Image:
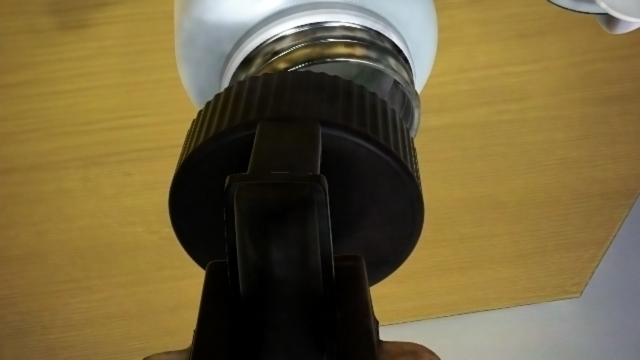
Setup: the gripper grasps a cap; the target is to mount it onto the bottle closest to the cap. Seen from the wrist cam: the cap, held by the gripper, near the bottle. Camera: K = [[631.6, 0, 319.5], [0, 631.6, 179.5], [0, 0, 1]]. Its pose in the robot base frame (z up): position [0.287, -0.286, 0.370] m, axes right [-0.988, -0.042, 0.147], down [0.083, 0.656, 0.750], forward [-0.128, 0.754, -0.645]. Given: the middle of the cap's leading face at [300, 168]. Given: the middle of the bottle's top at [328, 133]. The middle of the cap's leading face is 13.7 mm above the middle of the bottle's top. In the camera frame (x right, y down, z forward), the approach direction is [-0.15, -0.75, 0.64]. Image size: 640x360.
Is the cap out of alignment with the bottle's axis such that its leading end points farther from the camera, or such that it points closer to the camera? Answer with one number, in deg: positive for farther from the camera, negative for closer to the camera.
9.2
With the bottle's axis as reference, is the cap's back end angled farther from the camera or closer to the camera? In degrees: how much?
closer, 9.2 degrees
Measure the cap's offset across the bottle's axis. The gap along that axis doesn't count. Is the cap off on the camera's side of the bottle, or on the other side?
the camera's side
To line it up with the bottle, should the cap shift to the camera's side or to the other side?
the other side
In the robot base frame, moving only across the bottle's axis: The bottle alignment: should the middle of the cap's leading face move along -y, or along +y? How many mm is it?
+y, 0.3 mm
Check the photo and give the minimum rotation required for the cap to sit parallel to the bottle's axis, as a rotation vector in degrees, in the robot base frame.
[-8, -10, 0]
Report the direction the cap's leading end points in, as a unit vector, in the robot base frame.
[-0.17, 0.13, -0.98]
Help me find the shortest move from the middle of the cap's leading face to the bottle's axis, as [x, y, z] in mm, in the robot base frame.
[-10.5, 0.3, 0.0]
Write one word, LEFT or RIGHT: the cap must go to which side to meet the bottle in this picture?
RIGHT
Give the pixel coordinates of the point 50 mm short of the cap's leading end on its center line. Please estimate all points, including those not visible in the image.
[290, 307]
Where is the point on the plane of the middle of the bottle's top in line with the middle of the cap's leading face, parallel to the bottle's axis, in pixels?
[294, 135]
